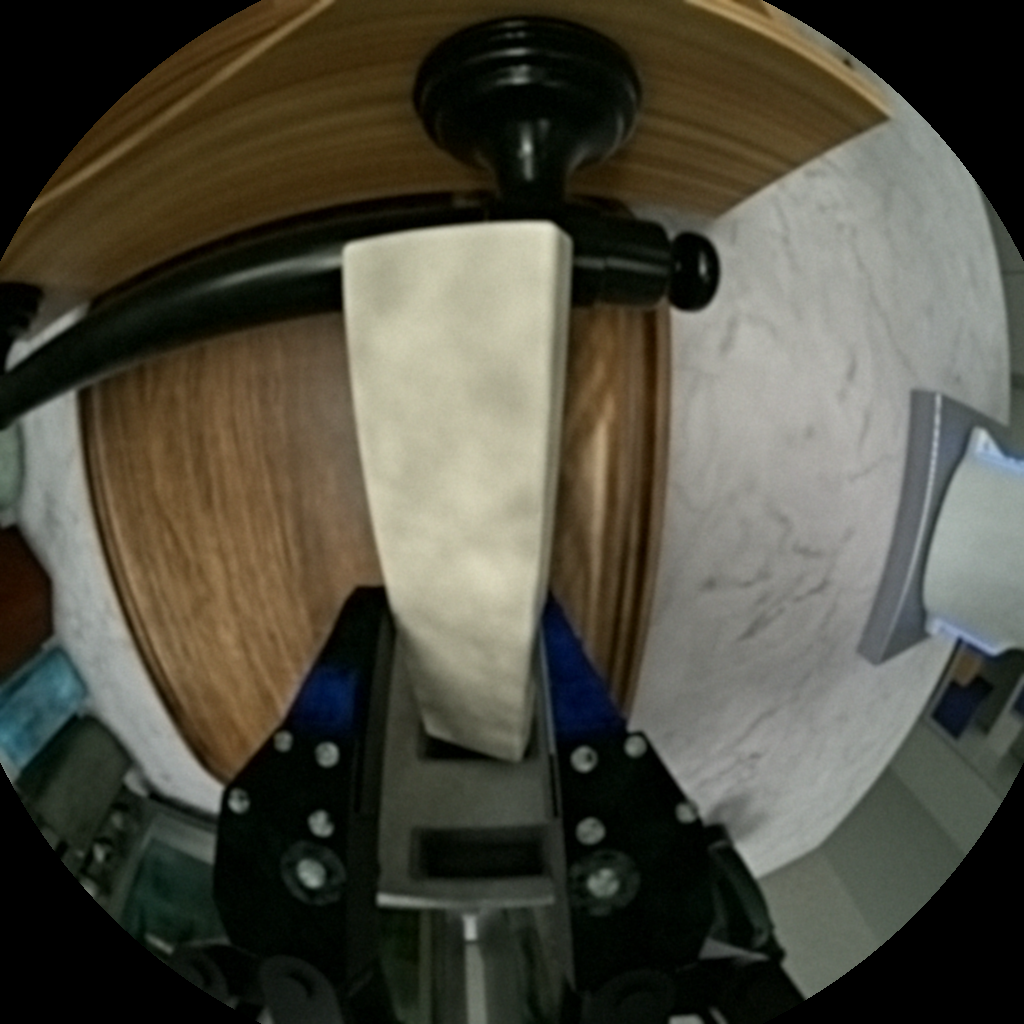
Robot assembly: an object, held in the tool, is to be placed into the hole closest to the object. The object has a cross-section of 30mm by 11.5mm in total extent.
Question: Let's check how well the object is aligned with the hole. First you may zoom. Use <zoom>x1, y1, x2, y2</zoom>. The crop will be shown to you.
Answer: <zoom>200, 400, 720, 920</zoom>
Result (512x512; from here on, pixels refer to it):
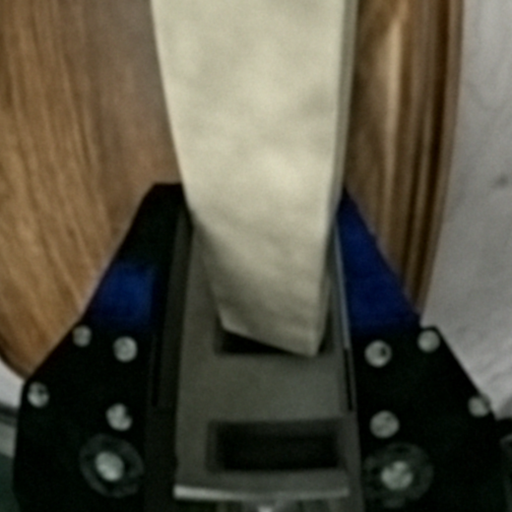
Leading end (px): (273, 329)
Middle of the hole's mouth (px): (273, 334)
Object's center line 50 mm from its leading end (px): (263, 229)
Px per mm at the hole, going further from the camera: 2.6
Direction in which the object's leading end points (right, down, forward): [-0.02, 0.85, 0.52]
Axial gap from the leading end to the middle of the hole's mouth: 2.8 mm
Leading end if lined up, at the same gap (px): (273, 330)
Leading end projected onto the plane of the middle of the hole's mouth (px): (274, 333)
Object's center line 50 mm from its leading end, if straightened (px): (261, 217)
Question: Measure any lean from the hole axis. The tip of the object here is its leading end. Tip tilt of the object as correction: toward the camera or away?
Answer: As correction, the tip should be tilted 4° toward the camera.
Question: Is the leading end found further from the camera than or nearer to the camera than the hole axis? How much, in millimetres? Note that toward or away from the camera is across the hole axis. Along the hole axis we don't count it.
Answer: Further, 0.2 mm
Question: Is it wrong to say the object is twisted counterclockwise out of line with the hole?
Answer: Yes
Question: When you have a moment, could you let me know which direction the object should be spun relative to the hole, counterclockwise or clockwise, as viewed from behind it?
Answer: Counterclockwise
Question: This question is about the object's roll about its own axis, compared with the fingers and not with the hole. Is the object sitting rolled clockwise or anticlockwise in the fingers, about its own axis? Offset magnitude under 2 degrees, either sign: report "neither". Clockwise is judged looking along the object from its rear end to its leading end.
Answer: Clockwise
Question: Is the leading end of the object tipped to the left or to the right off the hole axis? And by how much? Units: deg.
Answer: 0 degrees
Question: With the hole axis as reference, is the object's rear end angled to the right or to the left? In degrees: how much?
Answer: 0 degrees
